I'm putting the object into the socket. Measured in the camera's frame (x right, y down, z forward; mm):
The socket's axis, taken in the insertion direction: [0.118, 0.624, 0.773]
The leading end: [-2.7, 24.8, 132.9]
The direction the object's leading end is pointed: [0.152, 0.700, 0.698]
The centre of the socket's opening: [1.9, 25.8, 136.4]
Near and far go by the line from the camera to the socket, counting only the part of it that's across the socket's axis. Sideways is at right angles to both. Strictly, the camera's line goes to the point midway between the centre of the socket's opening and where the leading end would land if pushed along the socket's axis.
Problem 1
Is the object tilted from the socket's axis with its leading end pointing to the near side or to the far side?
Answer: Near side
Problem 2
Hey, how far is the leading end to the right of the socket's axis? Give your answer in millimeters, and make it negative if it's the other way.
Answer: -4
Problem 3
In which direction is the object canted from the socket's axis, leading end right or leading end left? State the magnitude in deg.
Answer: 0.6° right
